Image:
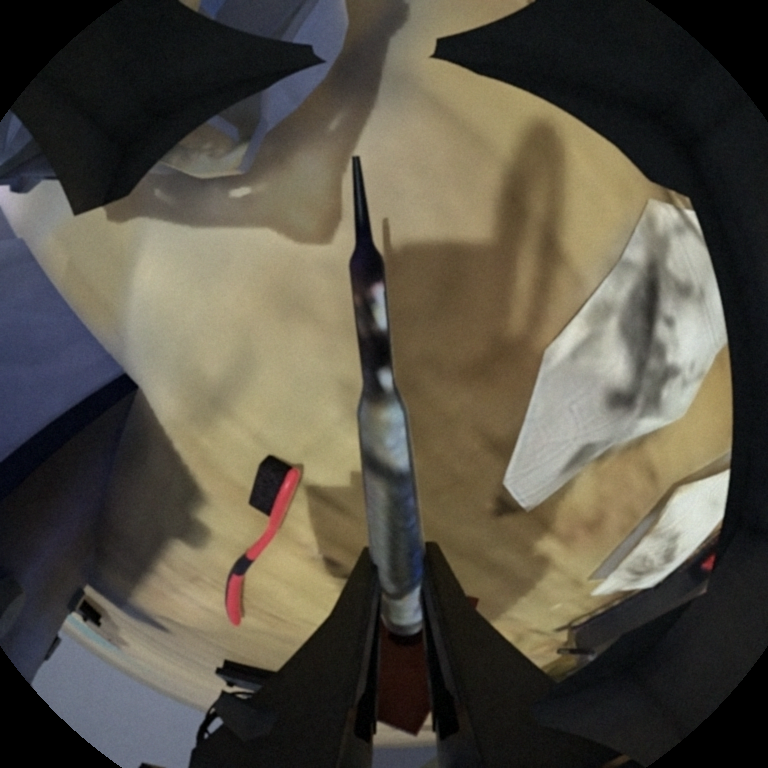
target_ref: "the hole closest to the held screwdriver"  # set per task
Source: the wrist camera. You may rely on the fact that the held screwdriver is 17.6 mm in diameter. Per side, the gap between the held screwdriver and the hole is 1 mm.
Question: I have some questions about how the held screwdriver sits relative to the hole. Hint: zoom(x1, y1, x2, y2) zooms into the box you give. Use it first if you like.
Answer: zoom(340, 520, 530, 710)
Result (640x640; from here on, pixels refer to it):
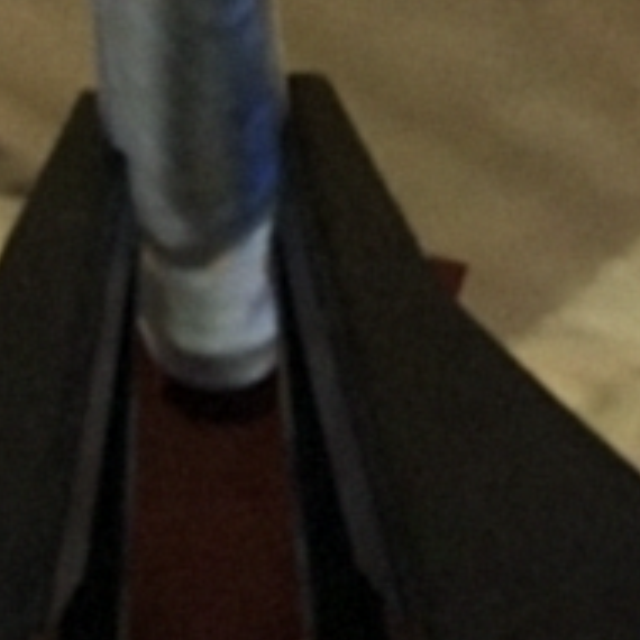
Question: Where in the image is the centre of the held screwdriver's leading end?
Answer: (218, 328)
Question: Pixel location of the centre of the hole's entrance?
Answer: (226, 363)
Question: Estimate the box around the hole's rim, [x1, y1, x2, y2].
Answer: [154, 303, 299, 425]
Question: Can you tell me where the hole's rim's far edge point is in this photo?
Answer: (219, 303)
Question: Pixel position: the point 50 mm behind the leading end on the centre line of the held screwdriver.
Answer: (191, 88)
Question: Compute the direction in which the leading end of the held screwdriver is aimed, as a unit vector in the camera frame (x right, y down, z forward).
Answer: [0.09, 0.91, 0.39]
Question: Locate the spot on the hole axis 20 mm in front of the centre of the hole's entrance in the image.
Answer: (219, 303)
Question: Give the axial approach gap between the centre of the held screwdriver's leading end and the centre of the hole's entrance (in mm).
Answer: 22.1 mm
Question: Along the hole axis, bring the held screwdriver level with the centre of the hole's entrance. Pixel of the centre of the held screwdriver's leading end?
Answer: (225, 391)
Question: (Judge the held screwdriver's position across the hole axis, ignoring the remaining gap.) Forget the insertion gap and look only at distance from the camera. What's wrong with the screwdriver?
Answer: Too close to the camera.
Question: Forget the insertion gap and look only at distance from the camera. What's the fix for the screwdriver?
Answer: Move it away from the camera.
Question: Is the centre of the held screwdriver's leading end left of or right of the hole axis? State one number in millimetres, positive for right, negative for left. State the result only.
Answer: -0.5
